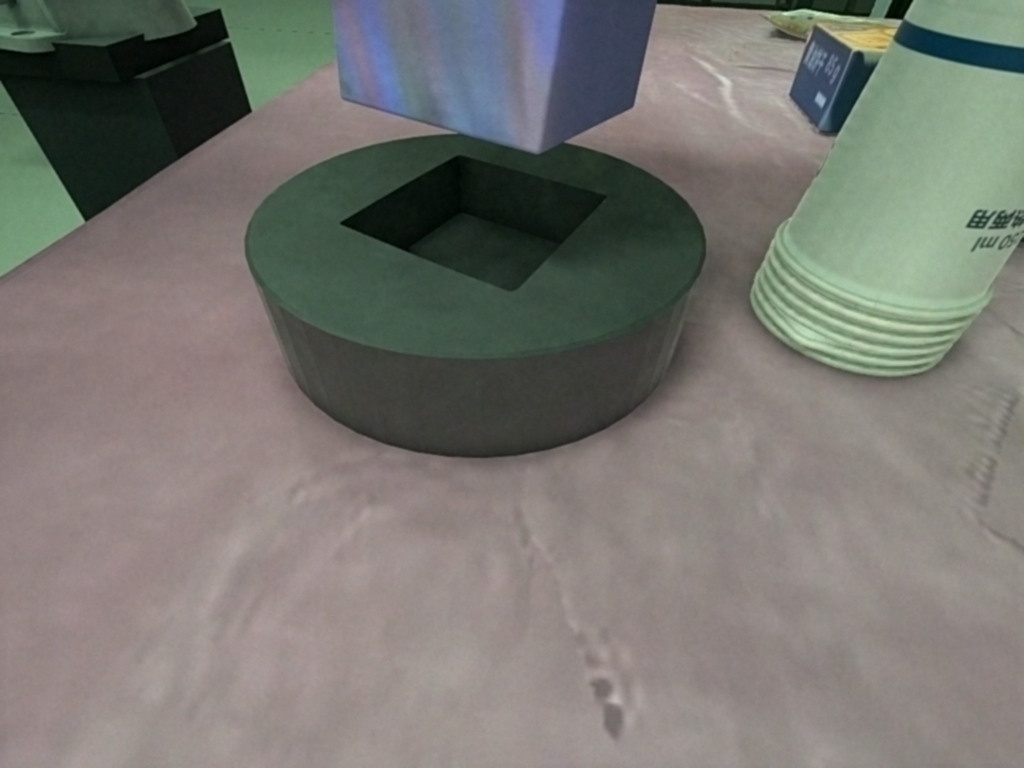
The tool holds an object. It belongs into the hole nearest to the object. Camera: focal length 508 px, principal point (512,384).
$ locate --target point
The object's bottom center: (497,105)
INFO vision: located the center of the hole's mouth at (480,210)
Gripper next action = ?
Swing the object's upper end 3° left and 4° towards the camera, pivoting on its bottom. Shift the object 5.8 mm left. Then slide it straight in.

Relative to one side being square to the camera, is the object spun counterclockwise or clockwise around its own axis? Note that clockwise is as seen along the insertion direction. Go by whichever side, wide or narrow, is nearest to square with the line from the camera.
clockwise
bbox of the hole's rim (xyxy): [329, 154, 614, 292]
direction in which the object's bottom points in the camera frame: [-0.09, 0.76, 0.65]
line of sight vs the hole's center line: 64°
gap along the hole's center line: 34.5 mm
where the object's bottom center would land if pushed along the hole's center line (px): (496,210)
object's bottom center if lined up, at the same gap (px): (479,104)
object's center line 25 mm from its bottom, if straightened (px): (498,6)
